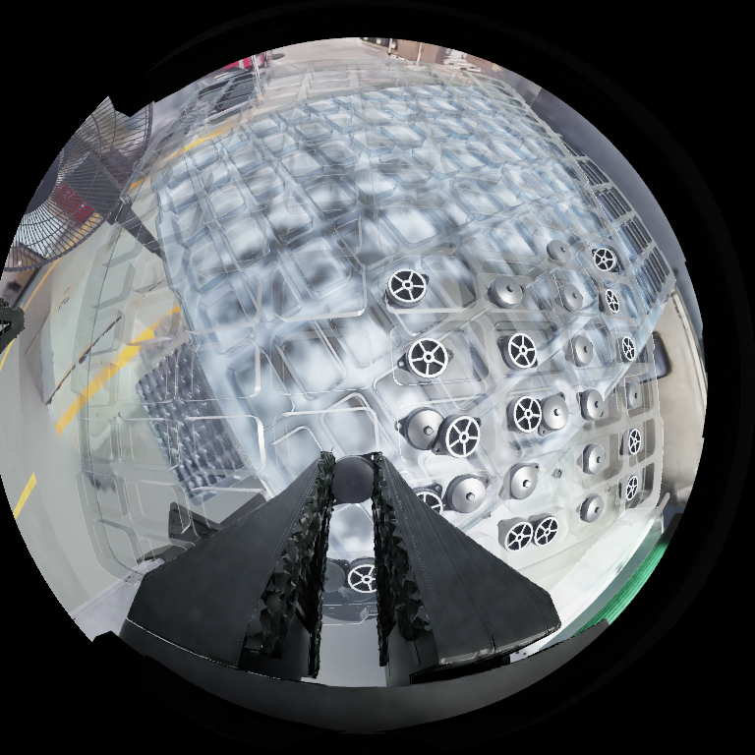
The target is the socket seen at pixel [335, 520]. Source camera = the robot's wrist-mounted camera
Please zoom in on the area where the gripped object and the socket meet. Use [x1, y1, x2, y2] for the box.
[170, 320, 450, 600]
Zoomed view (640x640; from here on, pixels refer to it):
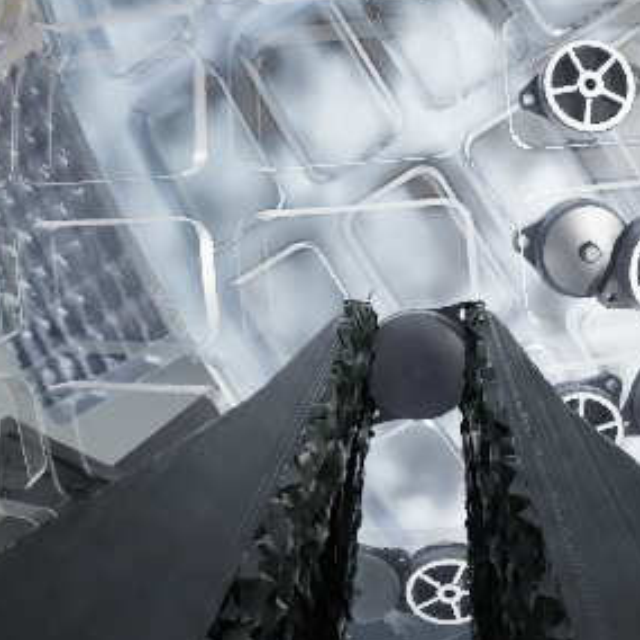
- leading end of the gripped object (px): (418, 361)
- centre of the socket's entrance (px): (378, 457)
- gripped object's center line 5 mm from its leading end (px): (418, 367)
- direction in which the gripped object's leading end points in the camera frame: [-0.08, 0.16, 0.98]
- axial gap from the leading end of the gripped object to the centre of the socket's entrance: 3.2 mm
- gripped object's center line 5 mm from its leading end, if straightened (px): (418, 368)
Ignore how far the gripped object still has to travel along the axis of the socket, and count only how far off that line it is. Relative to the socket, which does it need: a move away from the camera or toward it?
away
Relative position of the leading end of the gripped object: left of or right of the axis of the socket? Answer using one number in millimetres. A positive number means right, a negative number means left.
4.5
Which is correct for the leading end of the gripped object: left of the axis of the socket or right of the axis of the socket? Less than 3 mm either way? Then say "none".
right
